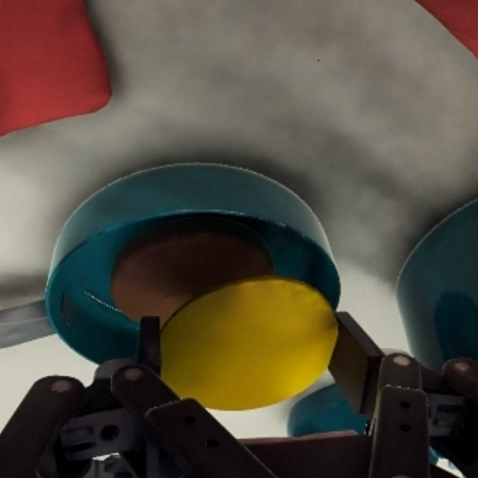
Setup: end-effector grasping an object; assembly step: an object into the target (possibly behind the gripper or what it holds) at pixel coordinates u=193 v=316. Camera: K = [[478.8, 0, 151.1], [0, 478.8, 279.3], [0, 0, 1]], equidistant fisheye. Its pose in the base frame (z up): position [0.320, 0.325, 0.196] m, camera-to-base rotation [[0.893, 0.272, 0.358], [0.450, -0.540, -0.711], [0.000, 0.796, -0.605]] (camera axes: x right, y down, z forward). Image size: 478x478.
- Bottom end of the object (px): (247, 349)
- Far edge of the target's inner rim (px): (204, 378)
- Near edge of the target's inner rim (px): (175, 214)
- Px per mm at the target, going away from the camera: 1.4
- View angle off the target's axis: 57°
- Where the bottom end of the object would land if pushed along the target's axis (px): (242, 306)
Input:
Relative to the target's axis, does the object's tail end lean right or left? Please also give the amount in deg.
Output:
Right, 2°
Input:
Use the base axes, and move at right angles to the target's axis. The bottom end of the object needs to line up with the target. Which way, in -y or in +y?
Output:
-y
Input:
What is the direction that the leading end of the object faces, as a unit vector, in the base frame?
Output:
[0.12, -0.23, -0.97]
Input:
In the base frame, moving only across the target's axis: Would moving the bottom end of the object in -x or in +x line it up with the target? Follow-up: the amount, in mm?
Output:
-x, 12.8 mm
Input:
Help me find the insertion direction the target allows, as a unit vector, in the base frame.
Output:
[0.00, 0.00, -1.00]
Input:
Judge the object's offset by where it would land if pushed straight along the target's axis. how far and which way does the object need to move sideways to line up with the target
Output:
18.7 mm left
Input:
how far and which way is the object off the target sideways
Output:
18.7 mm right
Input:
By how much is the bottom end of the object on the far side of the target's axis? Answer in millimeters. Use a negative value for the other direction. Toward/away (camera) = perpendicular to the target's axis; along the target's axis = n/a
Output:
-3.9
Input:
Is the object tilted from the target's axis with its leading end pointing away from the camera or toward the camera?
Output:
Away
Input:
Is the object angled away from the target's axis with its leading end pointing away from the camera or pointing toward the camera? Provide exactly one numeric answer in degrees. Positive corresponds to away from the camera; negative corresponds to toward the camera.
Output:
15
